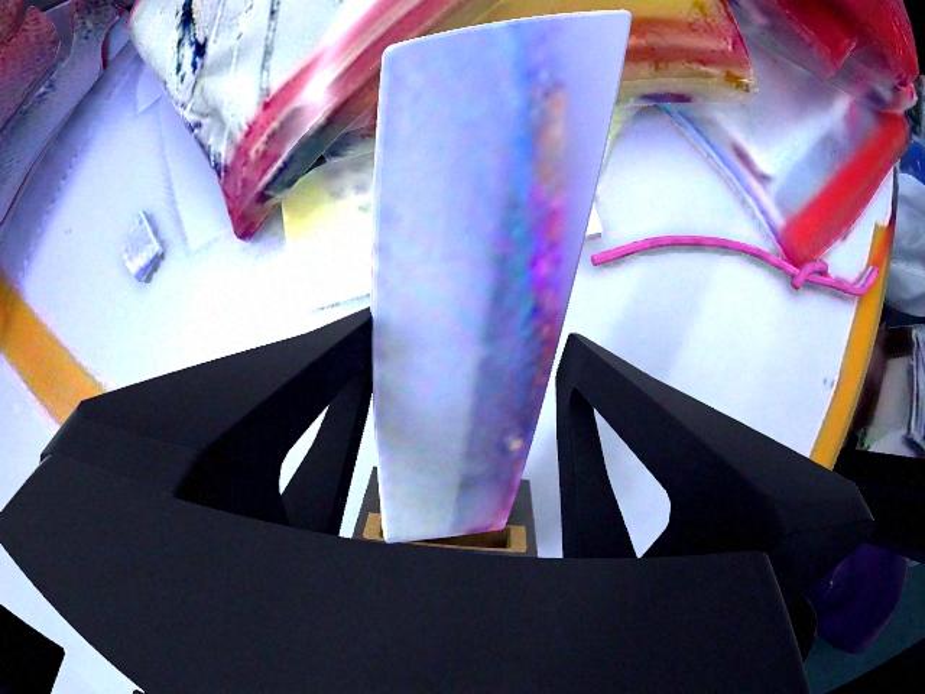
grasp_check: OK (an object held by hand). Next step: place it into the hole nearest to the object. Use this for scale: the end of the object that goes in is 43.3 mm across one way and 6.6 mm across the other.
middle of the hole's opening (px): (445, 533)
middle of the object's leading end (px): (444, 530)
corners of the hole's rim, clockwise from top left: (383, 516), (510, 527), (511, 549), (378, 537)
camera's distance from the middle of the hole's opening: 16.4 cm
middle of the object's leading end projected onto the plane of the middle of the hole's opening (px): (443, 539)
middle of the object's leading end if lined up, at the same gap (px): (446, 524)

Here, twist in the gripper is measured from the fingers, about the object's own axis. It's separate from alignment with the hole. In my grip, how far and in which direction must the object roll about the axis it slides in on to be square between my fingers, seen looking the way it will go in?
16° clockwise

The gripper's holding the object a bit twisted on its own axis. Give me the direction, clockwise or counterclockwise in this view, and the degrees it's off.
Counterclockwise, 16°

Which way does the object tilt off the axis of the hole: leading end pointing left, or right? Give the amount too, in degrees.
left, 4 degrees

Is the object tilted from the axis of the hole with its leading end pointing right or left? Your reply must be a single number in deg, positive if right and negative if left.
-4

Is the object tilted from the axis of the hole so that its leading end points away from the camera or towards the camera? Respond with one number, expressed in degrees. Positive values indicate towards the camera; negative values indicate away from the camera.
-5

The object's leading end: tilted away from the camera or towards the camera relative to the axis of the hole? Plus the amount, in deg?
away, 5 degrees

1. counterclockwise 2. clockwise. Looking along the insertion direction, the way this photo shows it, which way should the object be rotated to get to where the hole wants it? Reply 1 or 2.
2

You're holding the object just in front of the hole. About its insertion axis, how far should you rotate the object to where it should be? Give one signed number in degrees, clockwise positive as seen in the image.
+17°

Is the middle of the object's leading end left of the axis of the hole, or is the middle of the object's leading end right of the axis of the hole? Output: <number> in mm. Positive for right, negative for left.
-0.4

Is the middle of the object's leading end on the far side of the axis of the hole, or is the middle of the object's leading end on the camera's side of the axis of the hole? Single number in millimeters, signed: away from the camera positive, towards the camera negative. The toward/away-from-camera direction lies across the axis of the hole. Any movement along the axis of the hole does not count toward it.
-3.0

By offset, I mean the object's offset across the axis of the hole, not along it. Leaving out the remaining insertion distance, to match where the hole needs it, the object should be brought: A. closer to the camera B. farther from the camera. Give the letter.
B
